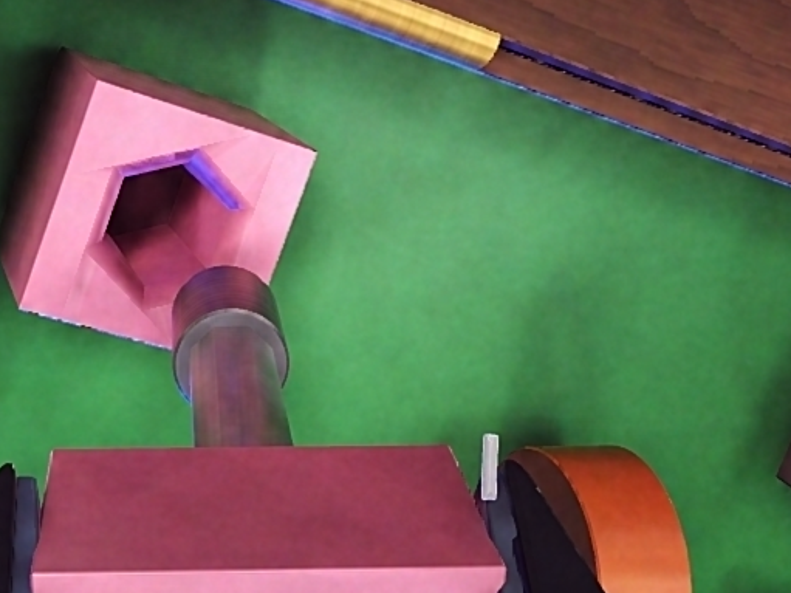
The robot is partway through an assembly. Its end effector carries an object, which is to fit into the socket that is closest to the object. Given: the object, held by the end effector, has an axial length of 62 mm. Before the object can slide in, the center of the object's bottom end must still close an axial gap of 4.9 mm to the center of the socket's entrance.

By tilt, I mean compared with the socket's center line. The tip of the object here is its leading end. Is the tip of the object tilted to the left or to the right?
The tip is tilted to the right.

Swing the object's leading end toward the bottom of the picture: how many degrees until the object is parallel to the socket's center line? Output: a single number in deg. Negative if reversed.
+1

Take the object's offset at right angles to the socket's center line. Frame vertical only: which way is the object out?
Toward the bottom
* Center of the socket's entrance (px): x=170, y=229
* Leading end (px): x=224, y=315
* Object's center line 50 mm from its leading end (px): x=256, y=554
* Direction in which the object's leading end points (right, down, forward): [-0.04, -0.26, 0.97]
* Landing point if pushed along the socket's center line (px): x=213, y=301
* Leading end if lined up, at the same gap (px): x=181, y=242
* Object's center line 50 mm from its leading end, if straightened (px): x=402, y=532
